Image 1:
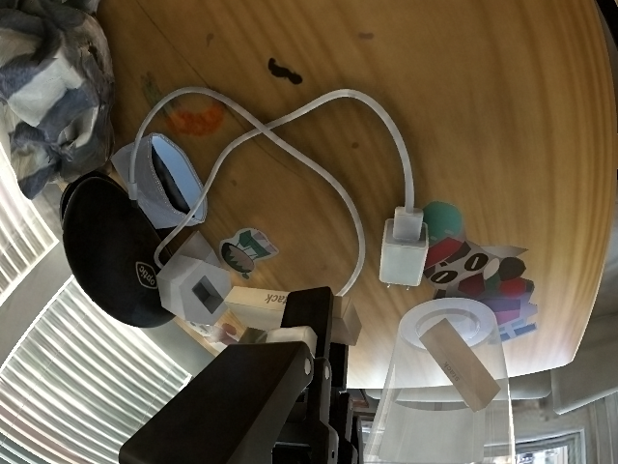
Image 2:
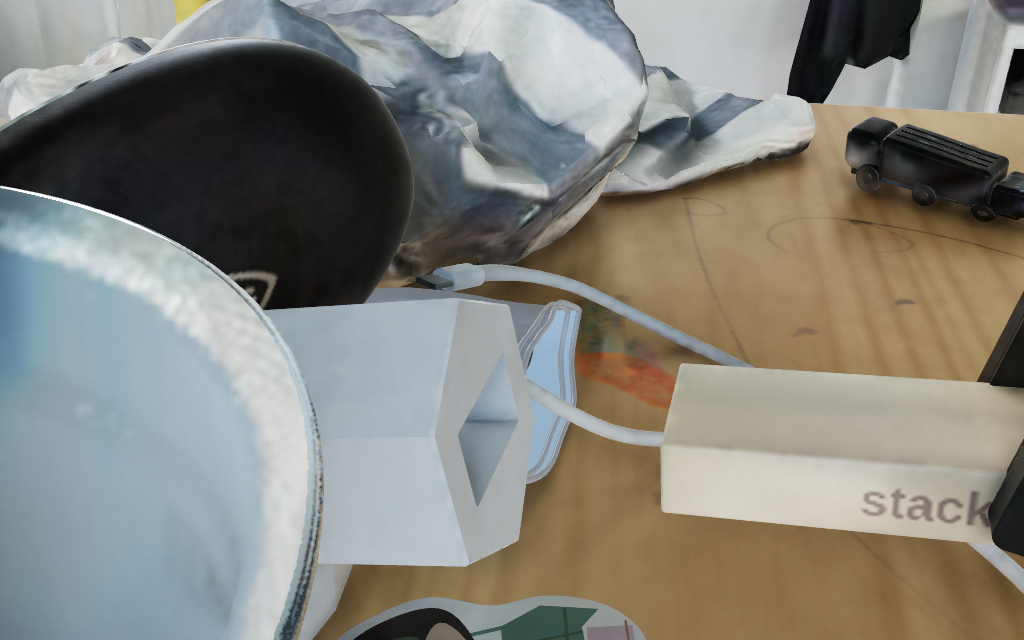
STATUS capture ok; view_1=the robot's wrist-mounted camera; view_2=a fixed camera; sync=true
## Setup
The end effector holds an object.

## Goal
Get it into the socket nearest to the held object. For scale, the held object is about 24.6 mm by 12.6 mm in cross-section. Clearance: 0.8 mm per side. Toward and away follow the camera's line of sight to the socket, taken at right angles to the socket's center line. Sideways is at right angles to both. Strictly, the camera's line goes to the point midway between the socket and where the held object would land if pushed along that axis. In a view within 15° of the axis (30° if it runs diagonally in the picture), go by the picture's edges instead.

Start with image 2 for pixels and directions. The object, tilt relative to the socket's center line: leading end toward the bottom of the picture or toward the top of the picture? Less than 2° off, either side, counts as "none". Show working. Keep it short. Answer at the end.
Leading end at (670, 434)
30 mm back along its center line: (868, 450)
If it were straight, that would be at (868, 430)
The difference has a component of 20.1 px toward the bottom of the picture
At about 6.67 px/mm, that's 20.1 / 6.67 = 3.0 mm
Its back end leans asin(3.0 / 30) = 6° that way, so its leading end points toward the top of the picture
Answer: Up

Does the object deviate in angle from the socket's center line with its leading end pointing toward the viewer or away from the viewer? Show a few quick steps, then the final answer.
If it were straight, the object would be seen about 79° from end-on
It's seen about 84° from end-on
Its back end leans 84 - 79 = 5° away from the viewer, so its leading end points toward the viewer
Answer: Toward

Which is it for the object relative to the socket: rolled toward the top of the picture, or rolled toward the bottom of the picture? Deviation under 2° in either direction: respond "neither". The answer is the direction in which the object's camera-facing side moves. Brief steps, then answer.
Across its leading end, its midline runs from (670, 400) to (670, 467)
Matched to the socket, that would run from (670, 400) to (670, 466)
So it's rolled about 0°
Answer: neither

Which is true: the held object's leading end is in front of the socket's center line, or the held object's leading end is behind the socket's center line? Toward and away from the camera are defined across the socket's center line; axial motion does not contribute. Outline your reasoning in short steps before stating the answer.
Image 2: leading end at (670, 434), socket at (490, 426)
Image 1: leading end at (238, 306), socket at (208, 295)
Let g be the gap along the axis, d the offset away from image 2's camera, and s the offset downward in image 2
s ≈ 1.9 mm
In image 2 it looks 28.5 mm out along the axis: 0.94 g + 0.35 d = 28.5
In image 1 it looks -0.3 mm across the axis (down is positive): -0.85 d - 0.52 s = -0.3
Solving: g = 30.6 mm, d = -0.8 mm
Answer: In front

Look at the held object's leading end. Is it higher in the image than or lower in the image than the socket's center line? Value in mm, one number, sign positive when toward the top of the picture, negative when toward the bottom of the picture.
-1.9

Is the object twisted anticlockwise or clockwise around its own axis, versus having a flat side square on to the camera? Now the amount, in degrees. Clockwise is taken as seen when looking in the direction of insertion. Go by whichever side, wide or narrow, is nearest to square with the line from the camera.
Anticlockwise, 34°

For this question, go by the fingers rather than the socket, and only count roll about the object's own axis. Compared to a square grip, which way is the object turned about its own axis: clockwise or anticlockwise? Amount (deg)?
Clockwise, 1°
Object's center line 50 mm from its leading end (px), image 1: (307, 317)
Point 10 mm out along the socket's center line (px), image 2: (547, 425)
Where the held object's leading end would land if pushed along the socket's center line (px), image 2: (489, 437)
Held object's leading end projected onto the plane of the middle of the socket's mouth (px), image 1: (210, 295)

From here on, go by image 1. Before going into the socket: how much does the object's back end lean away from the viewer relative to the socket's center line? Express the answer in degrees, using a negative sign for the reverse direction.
+2

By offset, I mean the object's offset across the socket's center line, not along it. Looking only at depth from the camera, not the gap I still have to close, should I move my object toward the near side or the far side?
Toward the near side.
